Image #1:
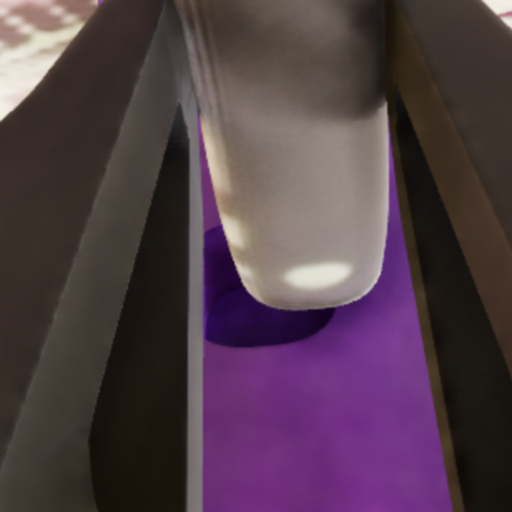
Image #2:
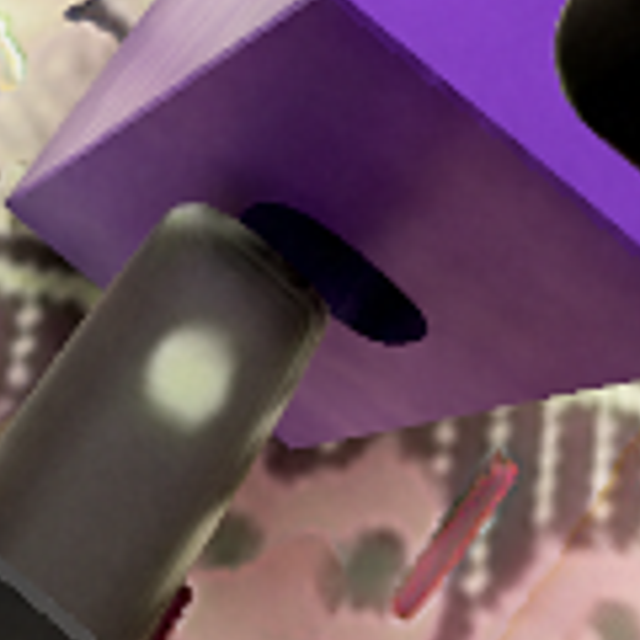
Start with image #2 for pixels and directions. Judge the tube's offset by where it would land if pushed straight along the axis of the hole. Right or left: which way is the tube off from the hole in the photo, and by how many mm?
Left, 7 mm
